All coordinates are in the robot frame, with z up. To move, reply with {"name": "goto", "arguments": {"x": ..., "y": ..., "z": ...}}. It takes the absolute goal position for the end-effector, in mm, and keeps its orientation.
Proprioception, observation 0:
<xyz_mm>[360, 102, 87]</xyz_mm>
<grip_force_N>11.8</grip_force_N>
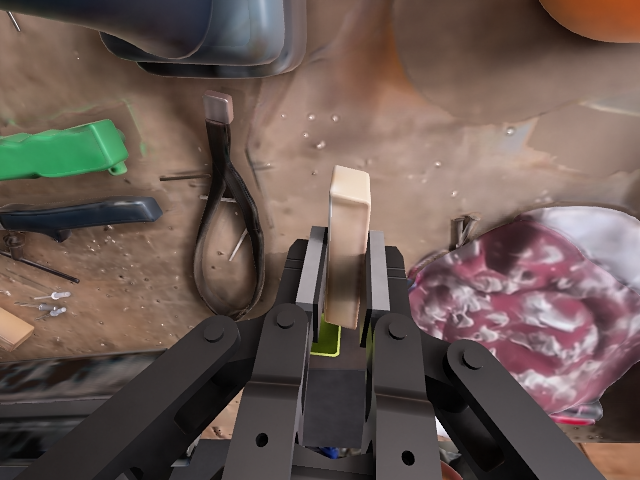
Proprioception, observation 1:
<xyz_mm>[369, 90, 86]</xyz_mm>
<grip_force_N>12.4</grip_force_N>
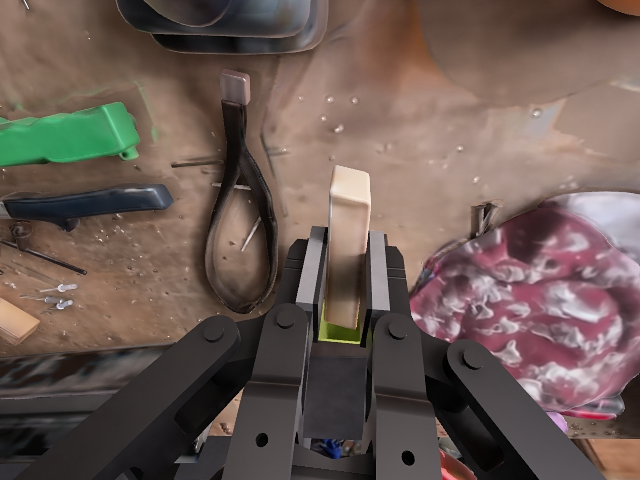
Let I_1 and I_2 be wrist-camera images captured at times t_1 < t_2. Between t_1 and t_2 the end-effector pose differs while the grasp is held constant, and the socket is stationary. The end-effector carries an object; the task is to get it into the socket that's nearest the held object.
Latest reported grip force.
12.4 N
